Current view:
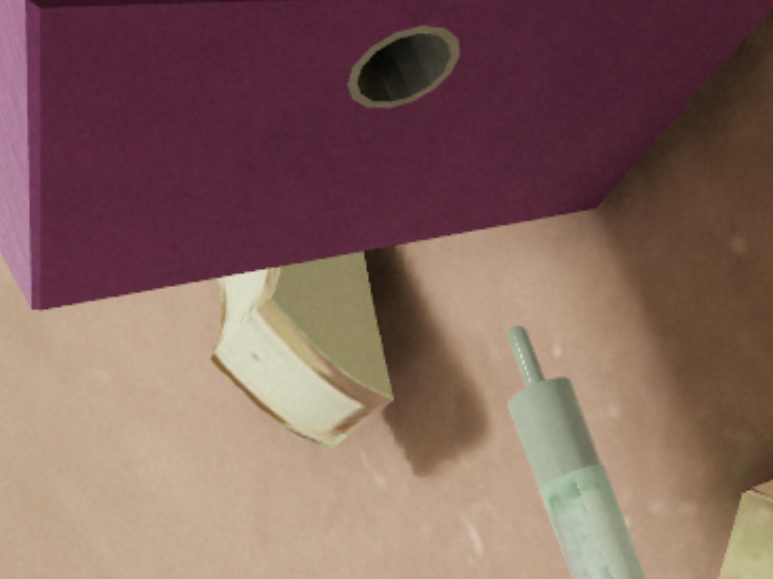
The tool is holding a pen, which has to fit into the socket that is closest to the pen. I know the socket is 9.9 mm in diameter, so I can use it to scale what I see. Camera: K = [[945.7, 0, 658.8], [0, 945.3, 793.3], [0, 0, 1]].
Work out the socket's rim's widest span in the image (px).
100 px
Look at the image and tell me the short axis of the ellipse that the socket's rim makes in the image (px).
57 px
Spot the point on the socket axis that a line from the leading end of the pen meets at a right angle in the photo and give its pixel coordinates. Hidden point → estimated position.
(515, 325)
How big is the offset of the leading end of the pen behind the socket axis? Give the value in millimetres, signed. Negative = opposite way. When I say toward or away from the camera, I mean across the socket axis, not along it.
0
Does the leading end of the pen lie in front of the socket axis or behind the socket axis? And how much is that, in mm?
0 mm
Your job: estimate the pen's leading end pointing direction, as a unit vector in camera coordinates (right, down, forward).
[-0.35, -0.93, -0.13]
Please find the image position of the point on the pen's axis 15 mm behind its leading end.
(566, 465)
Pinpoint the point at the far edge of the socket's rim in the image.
(415, 94)
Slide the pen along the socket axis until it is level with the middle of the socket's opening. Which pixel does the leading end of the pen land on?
(403, 70)
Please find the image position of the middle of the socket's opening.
(404, 69)
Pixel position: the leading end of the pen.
(514, 326)
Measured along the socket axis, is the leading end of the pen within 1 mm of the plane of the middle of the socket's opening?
no
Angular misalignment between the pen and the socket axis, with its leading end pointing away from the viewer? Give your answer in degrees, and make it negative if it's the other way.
5
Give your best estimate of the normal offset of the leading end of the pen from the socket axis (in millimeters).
0 mm
